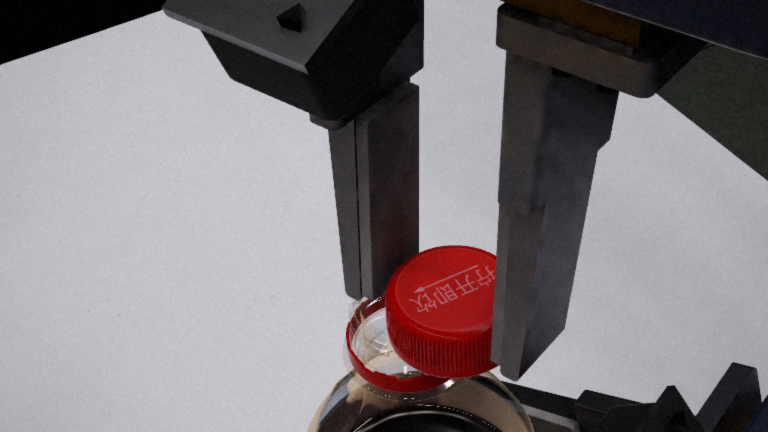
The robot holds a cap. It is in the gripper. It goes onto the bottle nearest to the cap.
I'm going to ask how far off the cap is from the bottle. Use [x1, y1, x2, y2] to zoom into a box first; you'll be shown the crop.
[300, 112, 620, 432]
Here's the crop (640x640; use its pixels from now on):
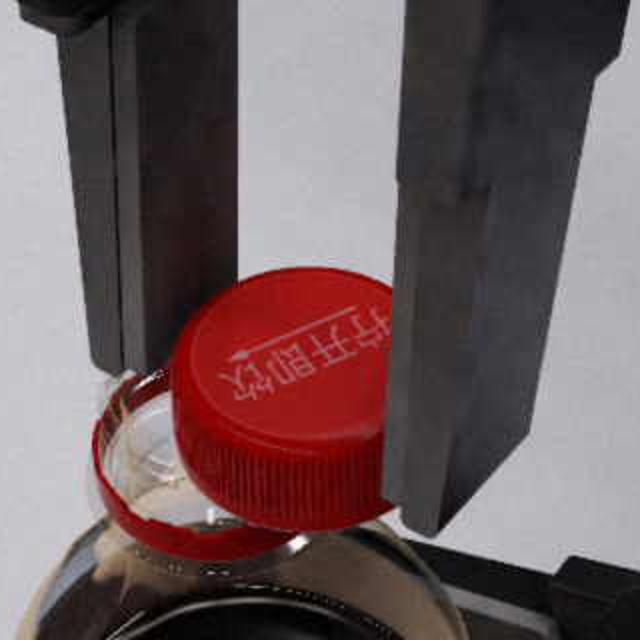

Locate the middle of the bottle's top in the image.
(211, 374)

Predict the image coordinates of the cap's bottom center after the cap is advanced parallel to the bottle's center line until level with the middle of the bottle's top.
(310, 460)

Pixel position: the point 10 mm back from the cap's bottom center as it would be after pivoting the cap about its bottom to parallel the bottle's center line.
(306, 368)

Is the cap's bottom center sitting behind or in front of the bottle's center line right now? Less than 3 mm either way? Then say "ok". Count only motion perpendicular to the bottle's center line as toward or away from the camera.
in front

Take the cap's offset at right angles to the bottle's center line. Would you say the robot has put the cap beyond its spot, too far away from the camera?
No

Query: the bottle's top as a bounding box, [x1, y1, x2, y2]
[104, 299, 318, 454]

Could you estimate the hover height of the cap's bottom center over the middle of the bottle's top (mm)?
4.8

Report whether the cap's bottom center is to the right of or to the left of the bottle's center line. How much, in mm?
10.7 mm right

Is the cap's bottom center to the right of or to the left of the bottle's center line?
right

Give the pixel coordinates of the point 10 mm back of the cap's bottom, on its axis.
(306, 368)

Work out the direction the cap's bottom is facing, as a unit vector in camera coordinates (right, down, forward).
[0.06, 0.74, 0.67]

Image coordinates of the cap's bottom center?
(309, 431)

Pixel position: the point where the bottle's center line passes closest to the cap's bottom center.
(208, 345)

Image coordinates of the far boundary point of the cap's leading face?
(300, 335)
